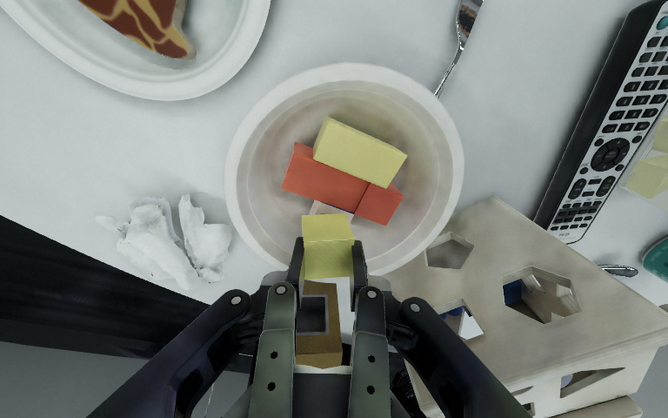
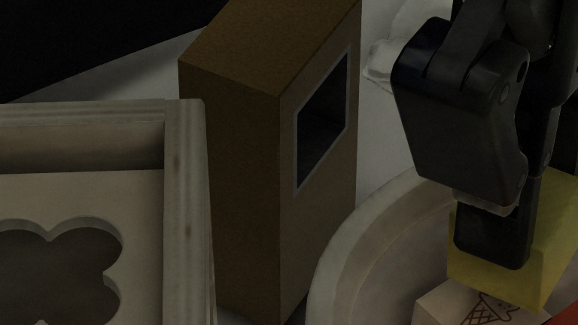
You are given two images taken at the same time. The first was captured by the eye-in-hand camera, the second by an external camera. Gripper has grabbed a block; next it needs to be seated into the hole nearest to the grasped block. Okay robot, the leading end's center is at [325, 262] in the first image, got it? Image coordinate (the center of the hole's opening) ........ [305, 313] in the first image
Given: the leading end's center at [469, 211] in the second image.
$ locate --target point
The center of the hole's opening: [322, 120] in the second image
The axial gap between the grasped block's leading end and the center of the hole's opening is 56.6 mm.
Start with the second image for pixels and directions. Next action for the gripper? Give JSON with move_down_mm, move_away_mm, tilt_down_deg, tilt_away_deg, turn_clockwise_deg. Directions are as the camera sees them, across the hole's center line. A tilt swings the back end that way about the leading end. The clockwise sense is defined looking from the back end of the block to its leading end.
{"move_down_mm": -9.6, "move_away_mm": 10.1, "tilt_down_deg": 0, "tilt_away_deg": 0, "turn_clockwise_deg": 5}
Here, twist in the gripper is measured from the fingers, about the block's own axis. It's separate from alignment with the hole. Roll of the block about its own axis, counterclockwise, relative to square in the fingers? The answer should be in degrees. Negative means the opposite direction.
10
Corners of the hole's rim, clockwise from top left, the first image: [288, 297], [324, 296], [326, 331], [283, 332]
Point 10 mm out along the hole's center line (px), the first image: [305, 305]
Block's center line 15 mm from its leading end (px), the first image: [325, 245]
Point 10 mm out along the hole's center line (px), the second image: [350, 131]
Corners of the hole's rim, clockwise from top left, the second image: [347, 51], [345, 126], [297, 189], [297, 114]
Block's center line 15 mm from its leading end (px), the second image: [515, 229]
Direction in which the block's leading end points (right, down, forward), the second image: [-0.88, -0.35, 0.34]
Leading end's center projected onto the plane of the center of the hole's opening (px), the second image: [300, 146]
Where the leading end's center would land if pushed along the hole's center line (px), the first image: [322, 314]
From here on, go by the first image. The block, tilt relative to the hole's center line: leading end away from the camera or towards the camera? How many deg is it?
0°
